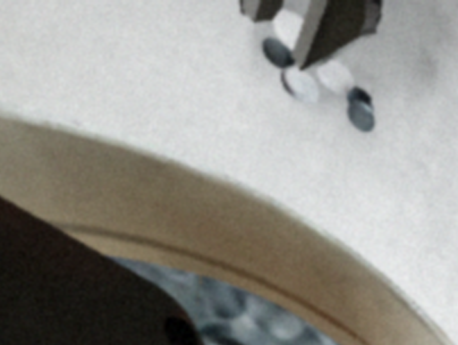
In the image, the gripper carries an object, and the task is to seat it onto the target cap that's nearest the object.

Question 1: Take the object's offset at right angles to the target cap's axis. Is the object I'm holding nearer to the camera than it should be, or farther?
It's farther than it should be.
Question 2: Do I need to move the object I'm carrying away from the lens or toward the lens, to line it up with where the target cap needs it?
I need to move it toward the lens.
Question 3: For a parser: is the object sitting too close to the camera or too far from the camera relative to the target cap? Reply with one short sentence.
It is too far from the camera.
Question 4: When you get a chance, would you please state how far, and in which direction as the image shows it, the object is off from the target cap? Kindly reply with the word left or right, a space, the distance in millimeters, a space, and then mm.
left 4 mm
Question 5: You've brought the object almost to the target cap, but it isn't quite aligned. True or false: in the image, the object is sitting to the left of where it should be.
True
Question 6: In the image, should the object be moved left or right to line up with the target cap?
Right
